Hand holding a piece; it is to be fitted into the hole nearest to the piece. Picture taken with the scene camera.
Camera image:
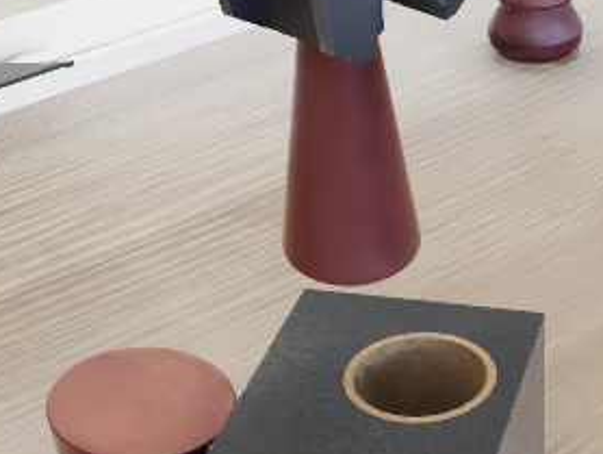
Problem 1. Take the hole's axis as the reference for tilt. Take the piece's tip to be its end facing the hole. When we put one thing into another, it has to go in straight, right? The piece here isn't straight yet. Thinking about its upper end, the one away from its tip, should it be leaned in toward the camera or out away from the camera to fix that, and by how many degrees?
Out away from the camera, 10 degrees.
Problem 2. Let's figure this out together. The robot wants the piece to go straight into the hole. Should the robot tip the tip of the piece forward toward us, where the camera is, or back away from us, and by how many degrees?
Forward toward us, 10 degrees.
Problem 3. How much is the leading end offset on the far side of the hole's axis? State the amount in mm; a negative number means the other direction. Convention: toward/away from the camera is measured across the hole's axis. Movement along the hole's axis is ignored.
3.2
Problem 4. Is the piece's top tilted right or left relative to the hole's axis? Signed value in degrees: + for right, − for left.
1
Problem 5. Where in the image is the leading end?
[351, 240]
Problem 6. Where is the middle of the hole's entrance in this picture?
[420, 375]
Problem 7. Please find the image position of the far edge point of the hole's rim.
[416, 337]
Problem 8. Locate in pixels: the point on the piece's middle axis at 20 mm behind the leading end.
[345, 149]
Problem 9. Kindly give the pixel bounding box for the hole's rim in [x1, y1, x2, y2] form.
[352, 337, 487, 416]
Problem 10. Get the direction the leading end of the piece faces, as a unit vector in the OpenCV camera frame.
[-0.02, 0.67, 0.74]
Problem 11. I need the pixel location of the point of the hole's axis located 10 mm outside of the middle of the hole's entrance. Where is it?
[417, 332]
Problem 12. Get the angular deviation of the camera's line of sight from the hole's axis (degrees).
54
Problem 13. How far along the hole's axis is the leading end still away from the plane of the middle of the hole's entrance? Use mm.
28.6 mm
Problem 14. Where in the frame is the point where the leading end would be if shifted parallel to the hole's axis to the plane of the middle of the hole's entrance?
[363, 370]
